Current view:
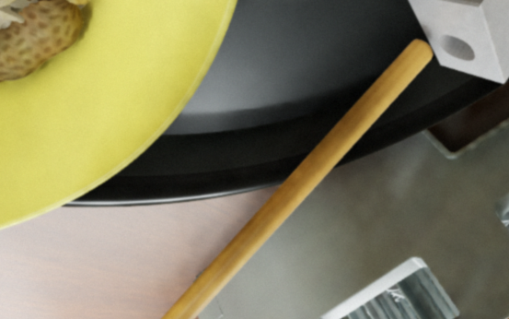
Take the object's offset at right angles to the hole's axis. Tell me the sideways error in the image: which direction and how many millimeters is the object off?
Left, 7.1 mm

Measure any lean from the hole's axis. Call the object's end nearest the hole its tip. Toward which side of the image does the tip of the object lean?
Right

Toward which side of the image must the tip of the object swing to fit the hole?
Left

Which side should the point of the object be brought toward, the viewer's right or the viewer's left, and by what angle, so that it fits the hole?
The viewer's left, 8.7°

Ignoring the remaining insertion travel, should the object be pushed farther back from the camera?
No.

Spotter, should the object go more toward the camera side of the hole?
Yes
